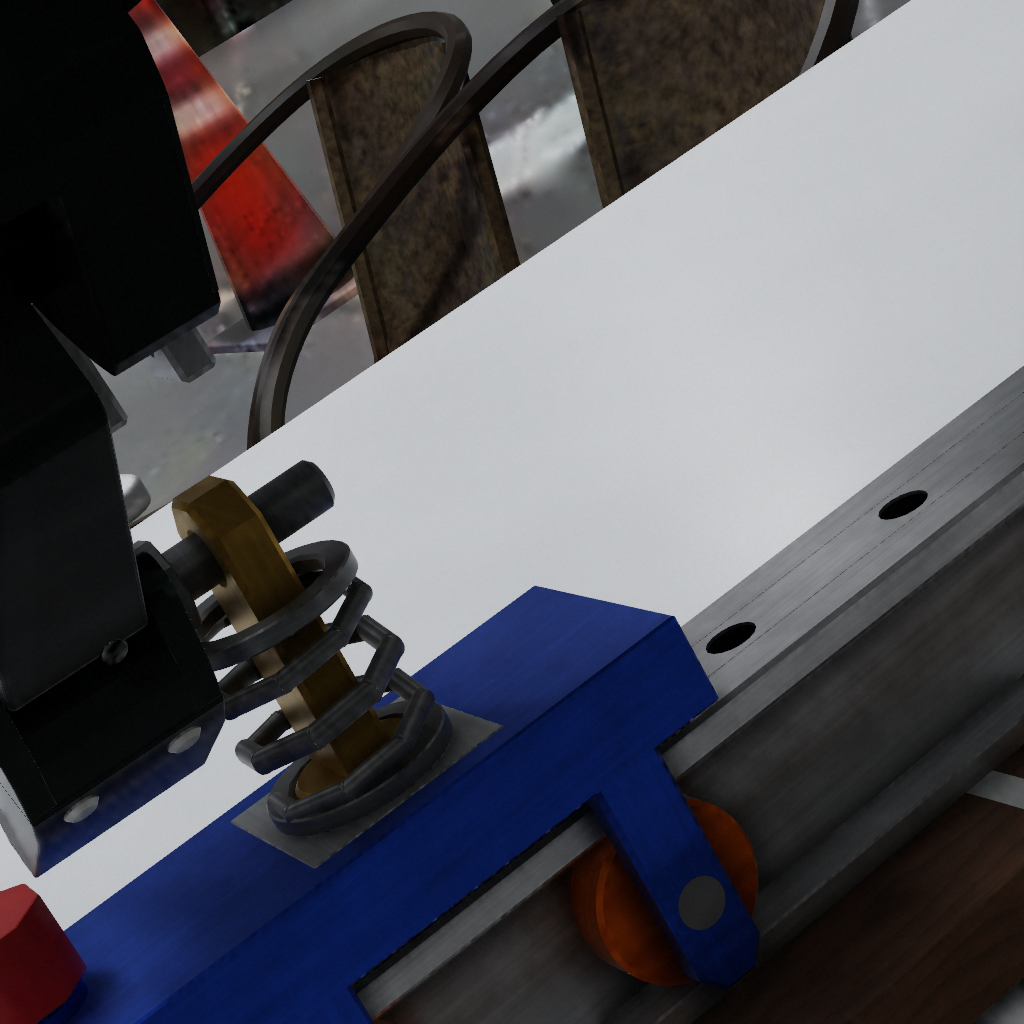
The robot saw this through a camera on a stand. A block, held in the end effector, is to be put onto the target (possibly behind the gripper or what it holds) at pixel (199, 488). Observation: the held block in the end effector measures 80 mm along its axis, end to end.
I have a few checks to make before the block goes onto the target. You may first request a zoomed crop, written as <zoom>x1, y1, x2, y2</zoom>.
<zoom>0, 270, 280, 550</zoom>
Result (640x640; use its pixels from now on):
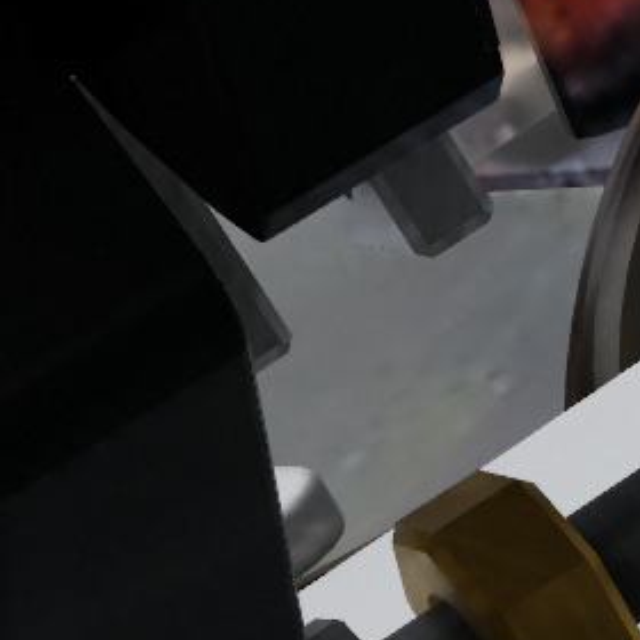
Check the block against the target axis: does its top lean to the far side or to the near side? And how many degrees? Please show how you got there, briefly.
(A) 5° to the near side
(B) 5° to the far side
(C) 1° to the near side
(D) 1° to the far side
Leading end at [330, 297]
10 mm back along its center line: [238, 156]
If it were straight, that would be at [245, 154]
The difference has a component of 2.2 px to the far side
At about 2.71 px/mm, that's 2.2 / 2.71 = 0.8 mm
Its top leans asin(0.8 / 10) = 5° that way, so its leading end points to the near side
So: B
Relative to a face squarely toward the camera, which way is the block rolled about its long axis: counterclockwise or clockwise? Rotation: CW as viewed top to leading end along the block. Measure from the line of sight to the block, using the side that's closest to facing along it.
counterclockwise
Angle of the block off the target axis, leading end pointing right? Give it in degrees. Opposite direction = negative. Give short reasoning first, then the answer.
Leading end at [330, 297]
10 mm back along its center line: [238, 156]
If it were straight, that would be at [245, 154]
The difference has a component of 6.1 px left
At about 16.88 px/mm, that's 6.1 / 16.88 = 0.4 mm
Its top leans asin(0.4 / 10) = 2° that way, so its leading end points right
So: 2
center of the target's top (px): [456, 500]
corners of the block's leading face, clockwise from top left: [168, 375], [431, 204], [503, 214], [221, 398]
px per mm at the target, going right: 16.5
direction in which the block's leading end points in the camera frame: [0.51, 0.83, 0.23]
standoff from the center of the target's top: 14.8 mm
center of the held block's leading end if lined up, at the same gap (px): [332, 295]
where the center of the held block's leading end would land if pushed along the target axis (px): [454, 502]
